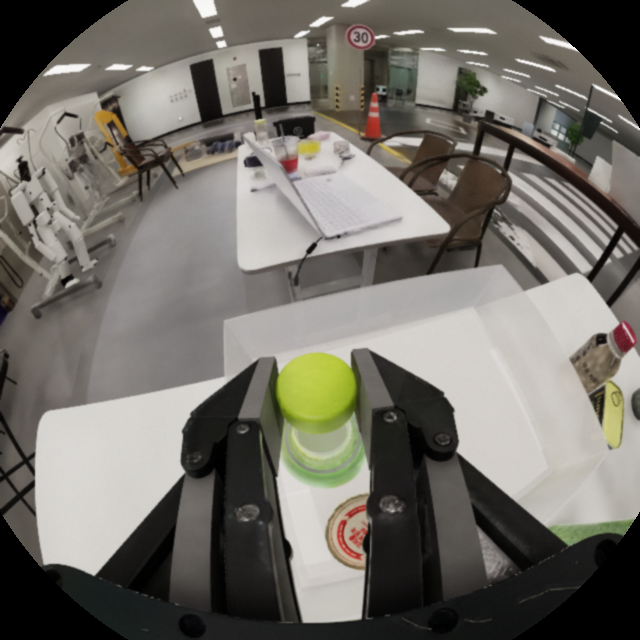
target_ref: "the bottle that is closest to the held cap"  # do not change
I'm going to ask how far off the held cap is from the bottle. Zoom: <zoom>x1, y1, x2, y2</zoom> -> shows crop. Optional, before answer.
<zoom>260, 330, 400, 470</zoom>
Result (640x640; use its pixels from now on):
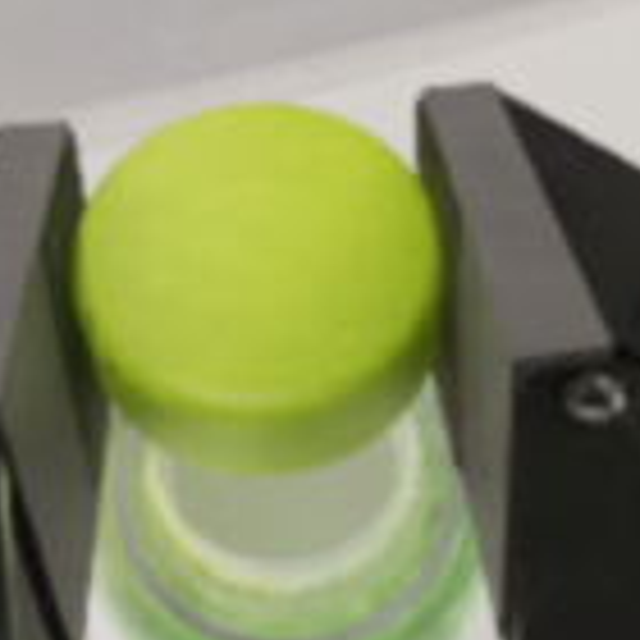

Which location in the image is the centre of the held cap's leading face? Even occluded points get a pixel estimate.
(264, 316)

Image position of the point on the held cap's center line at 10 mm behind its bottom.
(255, 256)

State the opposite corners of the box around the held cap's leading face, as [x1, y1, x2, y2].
[90, 174, 440, 477]

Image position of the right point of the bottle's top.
(408, 434)

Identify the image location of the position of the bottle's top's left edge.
(150, 437)

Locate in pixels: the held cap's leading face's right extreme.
(440, 309)

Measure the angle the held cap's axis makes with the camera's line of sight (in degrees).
28.6

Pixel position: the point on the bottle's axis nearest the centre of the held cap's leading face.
(269, 382)

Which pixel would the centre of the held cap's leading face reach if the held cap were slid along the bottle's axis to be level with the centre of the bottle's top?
(274, 381)

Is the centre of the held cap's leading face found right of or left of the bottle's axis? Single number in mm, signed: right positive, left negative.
-0.4

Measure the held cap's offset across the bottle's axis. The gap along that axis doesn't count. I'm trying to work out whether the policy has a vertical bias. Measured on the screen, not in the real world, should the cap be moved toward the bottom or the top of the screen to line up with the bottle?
Bottom

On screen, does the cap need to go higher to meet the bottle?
No

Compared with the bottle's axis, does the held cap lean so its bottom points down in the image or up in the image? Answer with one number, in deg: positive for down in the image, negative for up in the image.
9.6

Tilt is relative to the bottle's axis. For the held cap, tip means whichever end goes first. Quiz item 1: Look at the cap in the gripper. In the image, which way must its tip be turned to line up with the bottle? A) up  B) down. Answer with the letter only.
A
